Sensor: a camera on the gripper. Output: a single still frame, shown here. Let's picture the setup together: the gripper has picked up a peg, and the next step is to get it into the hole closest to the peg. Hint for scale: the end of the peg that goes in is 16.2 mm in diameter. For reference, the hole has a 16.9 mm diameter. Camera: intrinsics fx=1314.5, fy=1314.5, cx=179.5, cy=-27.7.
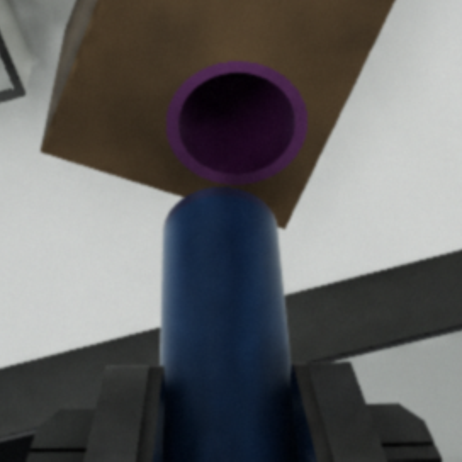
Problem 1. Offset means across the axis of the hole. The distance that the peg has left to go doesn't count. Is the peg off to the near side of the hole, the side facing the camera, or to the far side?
far
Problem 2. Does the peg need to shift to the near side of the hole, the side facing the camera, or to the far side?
near
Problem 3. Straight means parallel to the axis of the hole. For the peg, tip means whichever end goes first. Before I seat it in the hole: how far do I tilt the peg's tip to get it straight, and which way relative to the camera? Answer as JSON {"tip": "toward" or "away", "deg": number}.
{"tip": "away", "deg": 4}
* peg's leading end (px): [220, 230]
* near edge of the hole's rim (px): [234, 72]
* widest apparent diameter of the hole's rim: 117 px
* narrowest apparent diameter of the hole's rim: 101 px
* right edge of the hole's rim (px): [295, 122]
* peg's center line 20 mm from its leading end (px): [224, 333]
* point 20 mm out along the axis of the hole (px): [240, 203]
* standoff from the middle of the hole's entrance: 11.7 mm
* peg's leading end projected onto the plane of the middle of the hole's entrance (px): [218, 183]
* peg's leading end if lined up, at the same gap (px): [239, 168]
